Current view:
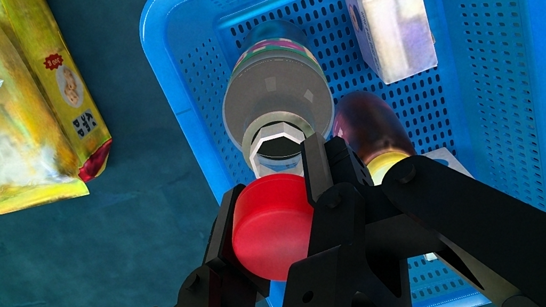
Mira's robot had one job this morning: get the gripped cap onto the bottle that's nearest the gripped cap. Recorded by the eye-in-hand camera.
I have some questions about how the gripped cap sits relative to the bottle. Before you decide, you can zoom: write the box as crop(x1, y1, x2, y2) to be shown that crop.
crop(140, 77, 370, 307)
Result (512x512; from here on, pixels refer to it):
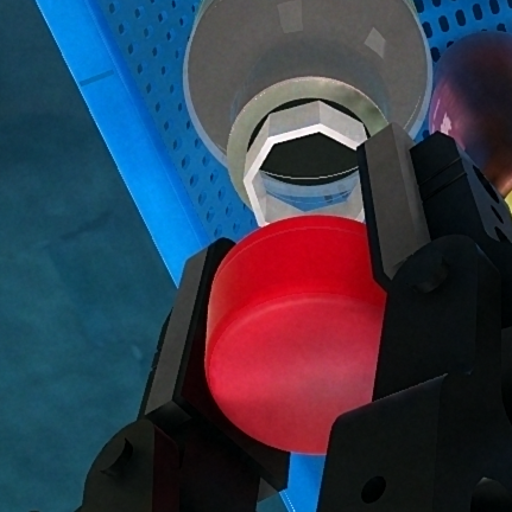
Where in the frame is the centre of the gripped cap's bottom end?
(318, 303)
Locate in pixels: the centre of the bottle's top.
(311, 187)
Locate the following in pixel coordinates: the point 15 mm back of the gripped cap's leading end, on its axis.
(317, 377)
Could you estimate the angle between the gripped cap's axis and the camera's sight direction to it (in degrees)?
38.5°
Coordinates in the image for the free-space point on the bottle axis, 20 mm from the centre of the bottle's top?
(313, 238)
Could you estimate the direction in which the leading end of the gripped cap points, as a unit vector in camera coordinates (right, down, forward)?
[0.03, -0.51, 0.86]
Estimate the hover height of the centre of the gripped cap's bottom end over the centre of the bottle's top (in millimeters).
42.4 mm
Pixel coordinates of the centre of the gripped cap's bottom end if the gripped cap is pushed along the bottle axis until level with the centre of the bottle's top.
(313, 179)
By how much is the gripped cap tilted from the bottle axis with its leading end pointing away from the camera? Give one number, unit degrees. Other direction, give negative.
-6.4
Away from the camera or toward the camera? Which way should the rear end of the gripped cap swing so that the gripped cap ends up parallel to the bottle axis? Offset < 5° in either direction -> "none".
toward
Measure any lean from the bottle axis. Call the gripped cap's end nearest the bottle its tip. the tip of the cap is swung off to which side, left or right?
right
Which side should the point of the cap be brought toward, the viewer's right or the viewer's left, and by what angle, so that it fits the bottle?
The viewer's left, 2.2°
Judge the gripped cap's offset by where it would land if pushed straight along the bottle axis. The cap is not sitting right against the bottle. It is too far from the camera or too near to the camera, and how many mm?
Too near to the camera, by 1.5 mm.
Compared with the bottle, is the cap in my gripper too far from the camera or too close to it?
It's too close to the camera.
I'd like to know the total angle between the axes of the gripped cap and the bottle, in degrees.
6.7°
